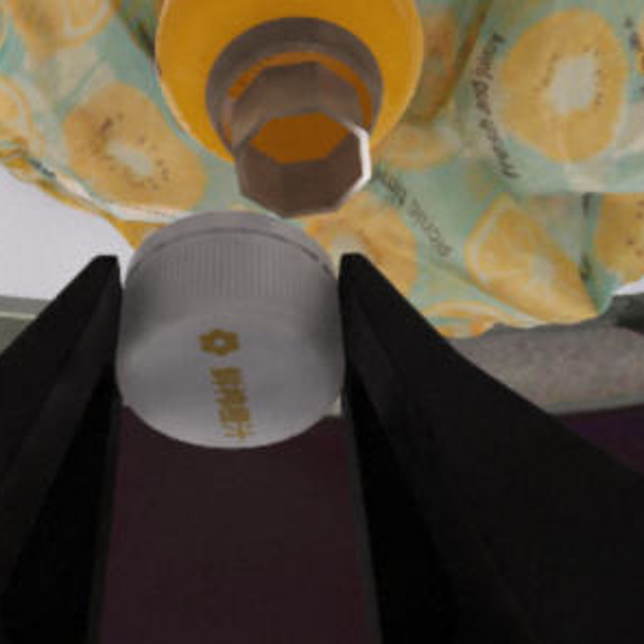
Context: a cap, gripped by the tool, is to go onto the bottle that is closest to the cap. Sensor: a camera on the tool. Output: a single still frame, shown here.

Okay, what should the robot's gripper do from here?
Shift the cap 13 mm to the right and 1 mm further from the camera. Then slide it straight on.
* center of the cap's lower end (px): [231, 289]
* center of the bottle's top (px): [302, 164]
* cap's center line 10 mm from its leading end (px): [230, 338]
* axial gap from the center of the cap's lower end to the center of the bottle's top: 32 mm
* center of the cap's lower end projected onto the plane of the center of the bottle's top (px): [232, 164]
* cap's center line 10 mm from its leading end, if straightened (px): [230, 338]
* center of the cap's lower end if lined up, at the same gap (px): [316, 288]
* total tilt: 1°
